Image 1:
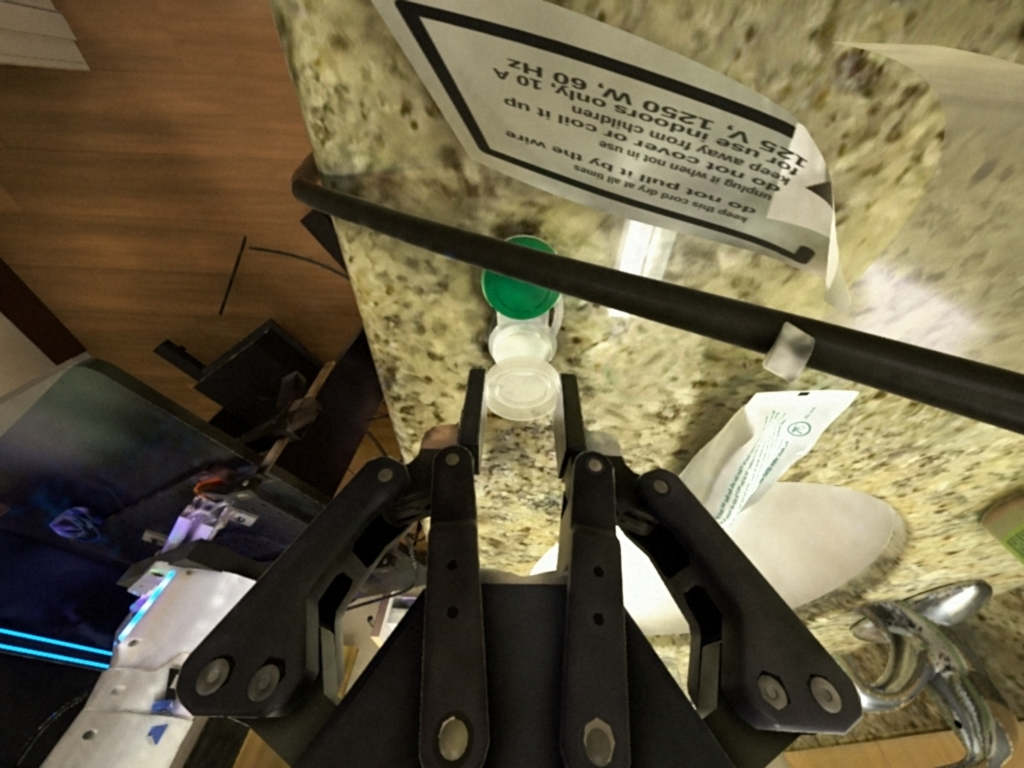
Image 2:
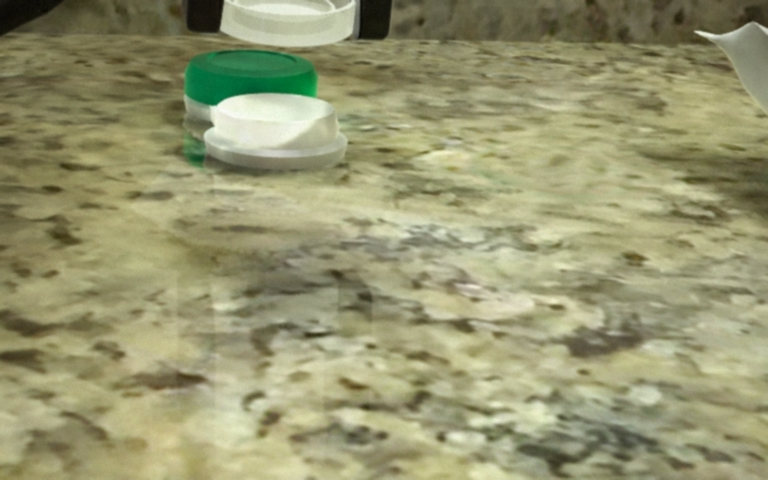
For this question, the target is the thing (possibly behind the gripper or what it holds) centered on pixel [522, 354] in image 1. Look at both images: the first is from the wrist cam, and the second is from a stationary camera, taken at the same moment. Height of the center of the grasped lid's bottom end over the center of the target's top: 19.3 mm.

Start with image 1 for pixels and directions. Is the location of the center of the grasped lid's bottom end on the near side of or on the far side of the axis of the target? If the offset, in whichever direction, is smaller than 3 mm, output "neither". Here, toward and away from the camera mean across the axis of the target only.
neither
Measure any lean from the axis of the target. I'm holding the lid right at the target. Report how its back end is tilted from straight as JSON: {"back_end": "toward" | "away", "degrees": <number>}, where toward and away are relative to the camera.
{"back_end": "away", "degrees": 6.4}
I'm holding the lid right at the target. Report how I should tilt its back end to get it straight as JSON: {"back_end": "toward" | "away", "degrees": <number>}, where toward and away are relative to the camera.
{"back_end": "toward", "degrees": 6.4}
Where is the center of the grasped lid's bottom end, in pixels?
(522, 383)
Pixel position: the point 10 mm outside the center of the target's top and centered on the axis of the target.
(521, 367)
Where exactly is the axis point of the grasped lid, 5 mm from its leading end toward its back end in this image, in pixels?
(522, 392)
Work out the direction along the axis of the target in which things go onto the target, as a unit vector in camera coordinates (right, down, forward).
[0.04, -0.63, 0.77]
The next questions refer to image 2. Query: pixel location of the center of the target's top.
(276, 106)
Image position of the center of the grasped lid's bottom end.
(283, 23)
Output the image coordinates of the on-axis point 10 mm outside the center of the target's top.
(278, 63)
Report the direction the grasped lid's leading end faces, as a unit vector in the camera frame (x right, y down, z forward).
[-0.09, 0.90, 0.44]
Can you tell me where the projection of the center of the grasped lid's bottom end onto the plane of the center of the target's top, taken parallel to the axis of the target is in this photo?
(279, 108)
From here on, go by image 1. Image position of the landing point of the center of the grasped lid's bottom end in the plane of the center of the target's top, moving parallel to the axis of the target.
(522, 357)
